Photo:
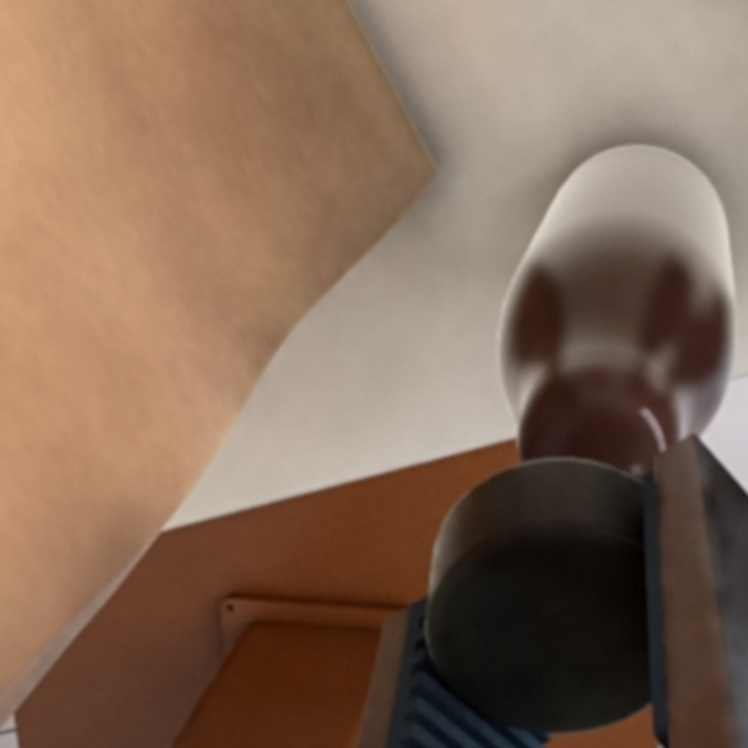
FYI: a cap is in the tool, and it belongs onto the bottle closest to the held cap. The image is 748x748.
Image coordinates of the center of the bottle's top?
[594, 461]

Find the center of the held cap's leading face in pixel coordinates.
[559, 562]

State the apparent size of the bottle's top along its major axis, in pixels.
132

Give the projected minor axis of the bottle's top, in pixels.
122

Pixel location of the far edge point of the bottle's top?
[582, 520]

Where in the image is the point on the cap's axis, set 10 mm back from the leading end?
[560, 611]

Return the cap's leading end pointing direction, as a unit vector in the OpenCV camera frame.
[-0.07, -0.52, 0.85]

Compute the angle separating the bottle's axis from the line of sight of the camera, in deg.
22.5

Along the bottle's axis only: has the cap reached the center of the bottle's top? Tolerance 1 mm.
no

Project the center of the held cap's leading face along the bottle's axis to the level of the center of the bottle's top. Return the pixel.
[587, 435]

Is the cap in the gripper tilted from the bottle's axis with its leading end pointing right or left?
left

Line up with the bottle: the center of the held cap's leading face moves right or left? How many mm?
2 mm right

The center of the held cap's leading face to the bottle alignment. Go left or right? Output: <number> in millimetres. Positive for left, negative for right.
-2

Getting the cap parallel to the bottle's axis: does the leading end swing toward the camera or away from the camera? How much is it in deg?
8.0 degrees away

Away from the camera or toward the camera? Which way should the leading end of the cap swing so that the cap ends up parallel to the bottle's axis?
away

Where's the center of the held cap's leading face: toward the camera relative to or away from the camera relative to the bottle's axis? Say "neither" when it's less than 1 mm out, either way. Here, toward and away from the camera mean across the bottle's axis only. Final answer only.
toward

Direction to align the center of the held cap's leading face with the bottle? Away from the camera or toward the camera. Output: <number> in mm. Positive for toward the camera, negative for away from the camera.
-4
